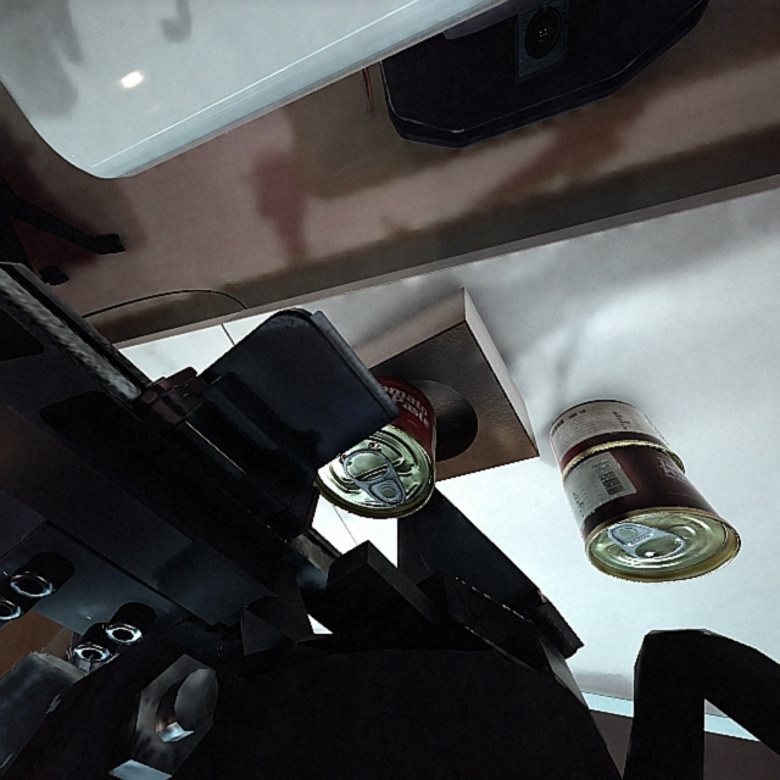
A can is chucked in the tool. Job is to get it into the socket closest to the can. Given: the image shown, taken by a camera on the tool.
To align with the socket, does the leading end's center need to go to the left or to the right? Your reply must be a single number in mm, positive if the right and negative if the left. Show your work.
Leading end at (384, 419), socket at (421, 425)
Gap along the axis ≈ 3.9 mm
Pushed straight in, it lands at (386, 414)
Its miss has a component of 36.1 px to the left
Scale that way ≈ 1.92 px/mm
Offset = 36.1 / 1.92 = 18.8 mm
Final answer: +18.8

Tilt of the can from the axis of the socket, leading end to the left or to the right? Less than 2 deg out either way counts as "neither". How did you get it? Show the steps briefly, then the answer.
Leading end at (384, 419)
30 mm back along its center line: (372, 459)
If it were straight, that would be at (370, 465)
The difference has a component of 0.4 px to the right
At about 2.33 px/mm, that's 0.4 / 2.33 = 0.2 mm
Its tail end leans asin(0.2 / 30) = 0° that way
Final answer: neither

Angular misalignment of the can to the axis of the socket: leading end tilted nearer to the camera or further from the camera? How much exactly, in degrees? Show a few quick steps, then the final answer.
If it were straight, the can would be seen about 43° from end-on
It's seen about 37° from end-on
Its tail end leans 43 - 37 = 6° nearer to the camera, so its leading end points further from the camera
Final answer: Further, 6 deg

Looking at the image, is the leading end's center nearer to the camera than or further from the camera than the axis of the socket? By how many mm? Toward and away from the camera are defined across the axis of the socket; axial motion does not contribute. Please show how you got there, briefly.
Leading end at (384, 419), socket at (421, 425)
Gap along the axis ≈ 3.9 mm
Pushed straight in, it lands at (386, 414)
Its miss has a component of 1.9 px nearer to the camera
Scale that way ≈ 1.43 px/mm
Offset = 1.9 / 1.43 = 1.3 mm
Final answer: Nearer, 1.3 mm

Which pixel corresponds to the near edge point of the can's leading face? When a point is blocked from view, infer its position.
(393, 375)

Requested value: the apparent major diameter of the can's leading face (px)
102 px

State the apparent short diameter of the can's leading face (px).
82 px

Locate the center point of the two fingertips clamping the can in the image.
(378, 434)

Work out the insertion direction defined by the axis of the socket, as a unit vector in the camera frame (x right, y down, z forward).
[0.19, -0.57, 0.80]
